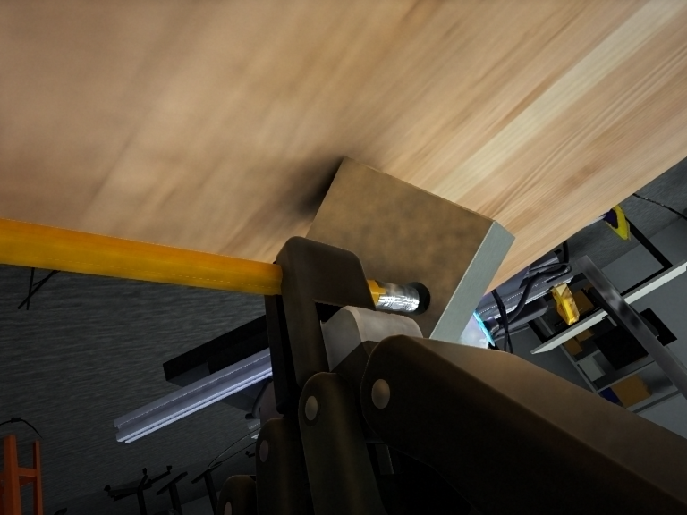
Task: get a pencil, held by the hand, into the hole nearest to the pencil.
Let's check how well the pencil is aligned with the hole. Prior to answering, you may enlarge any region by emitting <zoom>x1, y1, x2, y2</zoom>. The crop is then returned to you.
<zoom>350, 250, 450, 350</zoom>
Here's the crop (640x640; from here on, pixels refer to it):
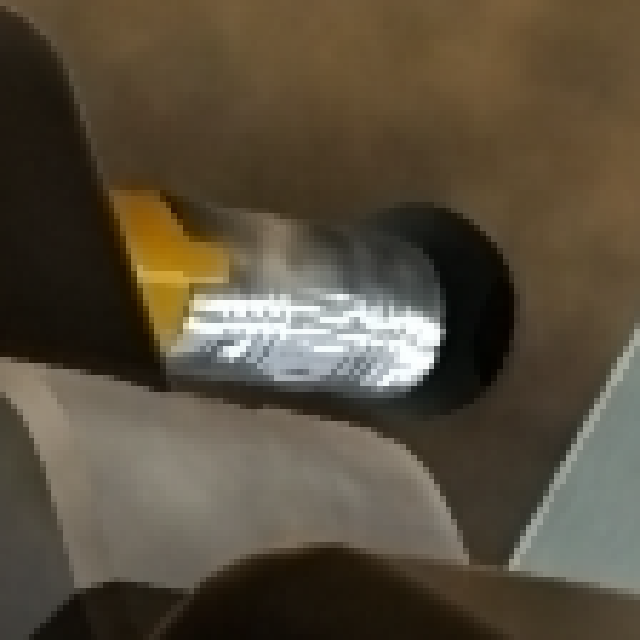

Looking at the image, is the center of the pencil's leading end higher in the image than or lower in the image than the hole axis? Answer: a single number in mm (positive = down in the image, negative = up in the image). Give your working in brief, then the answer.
Leading end at (388, 318), hole at (412, 310)
Gap along the axis ≈ 3.5 mm
Pushed straight in, it lands at (420, 324)
Its miss has a component of 12.3 px down in the image
Scale that way ≈ 20.96 px/mm
Offset = 12.3 / 20.96 = 0.6 mm
=> 0.6

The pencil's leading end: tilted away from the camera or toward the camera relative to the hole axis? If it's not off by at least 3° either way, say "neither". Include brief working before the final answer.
If it were straight, the pencil would be seen about 26° from end-on
It's seen about 45° from end-on
Its tail end leans 45 - 26 = 19° away from the camera, so its leading end points toward the camera
=> toward
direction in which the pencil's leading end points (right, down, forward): [0.80, 0.16, 0.58]
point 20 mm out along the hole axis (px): (209, 270)
